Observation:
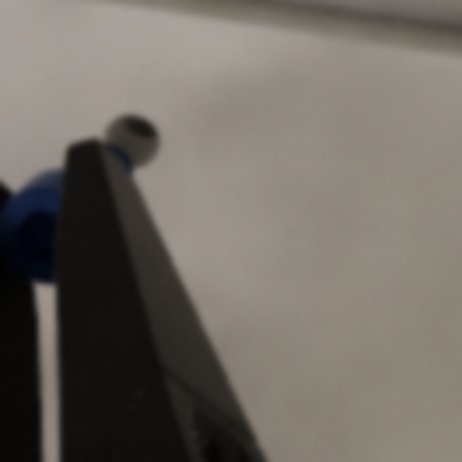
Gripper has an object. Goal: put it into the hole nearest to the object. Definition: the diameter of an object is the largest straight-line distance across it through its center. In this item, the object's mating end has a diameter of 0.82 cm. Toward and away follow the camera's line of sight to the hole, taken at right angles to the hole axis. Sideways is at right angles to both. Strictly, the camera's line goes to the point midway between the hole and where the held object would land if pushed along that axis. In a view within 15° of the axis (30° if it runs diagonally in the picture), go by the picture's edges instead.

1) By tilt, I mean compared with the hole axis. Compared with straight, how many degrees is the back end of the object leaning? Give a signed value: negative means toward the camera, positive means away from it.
-2.6°
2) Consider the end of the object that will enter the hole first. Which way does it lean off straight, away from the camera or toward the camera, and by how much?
Away from the camera, 2.6°
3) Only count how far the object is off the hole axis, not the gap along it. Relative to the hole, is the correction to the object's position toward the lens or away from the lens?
Away from the lens
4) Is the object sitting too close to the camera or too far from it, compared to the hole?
Too close
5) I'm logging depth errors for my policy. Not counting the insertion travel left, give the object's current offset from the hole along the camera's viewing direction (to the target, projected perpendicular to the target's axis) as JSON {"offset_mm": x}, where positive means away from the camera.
{"offset_mm": -2.7}
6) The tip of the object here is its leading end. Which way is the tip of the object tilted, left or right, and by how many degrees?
Right, 5.1 degrees
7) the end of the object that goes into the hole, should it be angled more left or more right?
left
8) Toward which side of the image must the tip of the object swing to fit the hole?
Left
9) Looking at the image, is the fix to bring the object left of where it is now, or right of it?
The fix is to bring it right.
